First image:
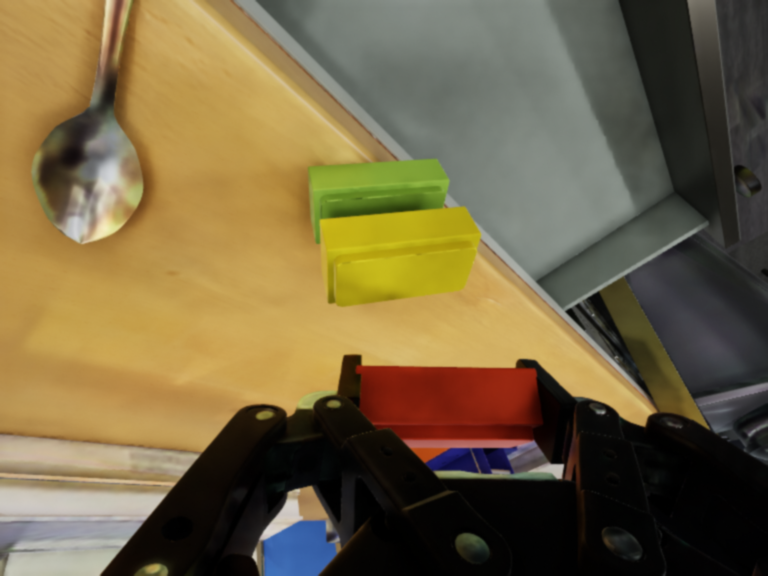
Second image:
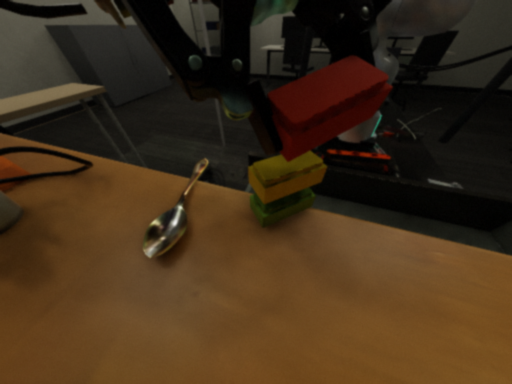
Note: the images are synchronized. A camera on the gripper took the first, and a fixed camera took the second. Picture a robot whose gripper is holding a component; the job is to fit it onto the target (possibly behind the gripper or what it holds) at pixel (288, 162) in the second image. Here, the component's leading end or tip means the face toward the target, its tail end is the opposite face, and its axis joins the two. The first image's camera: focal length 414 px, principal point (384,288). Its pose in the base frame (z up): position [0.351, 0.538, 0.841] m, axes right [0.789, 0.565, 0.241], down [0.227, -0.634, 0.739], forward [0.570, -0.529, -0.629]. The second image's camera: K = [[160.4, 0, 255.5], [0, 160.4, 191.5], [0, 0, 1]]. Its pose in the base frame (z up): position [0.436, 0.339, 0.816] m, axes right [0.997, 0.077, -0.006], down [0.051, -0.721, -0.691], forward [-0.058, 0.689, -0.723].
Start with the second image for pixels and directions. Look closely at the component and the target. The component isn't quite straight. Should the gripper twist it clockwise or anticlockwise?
clockwise

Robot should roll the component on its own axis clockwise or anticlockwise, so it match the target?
clockwise

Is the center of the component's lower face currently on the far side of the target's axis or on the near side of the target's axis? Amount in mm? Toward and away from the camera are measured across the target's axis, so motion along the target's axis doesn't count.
near side, 8.6 mm

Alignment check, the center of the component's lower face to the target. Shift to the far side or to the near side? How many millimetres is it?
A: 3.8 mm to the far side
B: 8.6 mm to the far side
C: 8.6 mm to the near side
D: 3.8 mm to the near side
B

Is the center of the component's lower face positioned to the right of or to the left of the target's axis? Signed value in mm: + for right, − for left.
+13.2

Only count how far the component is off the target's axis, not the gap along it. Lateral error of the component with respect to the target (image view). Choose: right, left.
Right

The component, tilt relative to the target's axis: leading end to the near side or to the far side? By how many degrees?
far side, 19 deg

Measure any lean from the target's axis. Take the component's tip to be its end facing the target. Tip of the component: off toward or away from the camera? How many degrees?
Away, 19°
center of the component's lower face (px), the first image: (438,378)
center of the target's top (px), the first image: (406,278)
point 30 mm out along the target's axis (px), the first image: (428,337)
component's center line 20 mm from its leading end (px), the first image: (442,432)
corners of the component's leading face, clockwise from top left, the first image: (356,365), (536,368), (506,388), (354,386)
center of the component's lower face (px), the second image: (315,123)
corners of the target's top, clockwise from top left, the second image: (251,162), (305,146), (325,161), (266,181)
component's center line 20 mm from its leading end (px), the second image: (325,92)
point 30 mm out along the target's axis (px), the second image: (294,128)
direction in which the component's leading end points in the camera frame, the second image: [0.08, 0.42, 0.91]
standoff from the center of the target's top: 38.9 mm
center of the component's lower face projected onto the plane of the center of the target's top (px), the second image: (303,170)
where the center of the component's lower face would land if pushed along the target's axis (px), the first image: (410,300)

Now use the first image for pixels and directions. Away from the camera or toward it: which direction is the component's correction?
Toward the camera.

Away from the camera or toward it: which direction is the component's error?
Away from the camera.
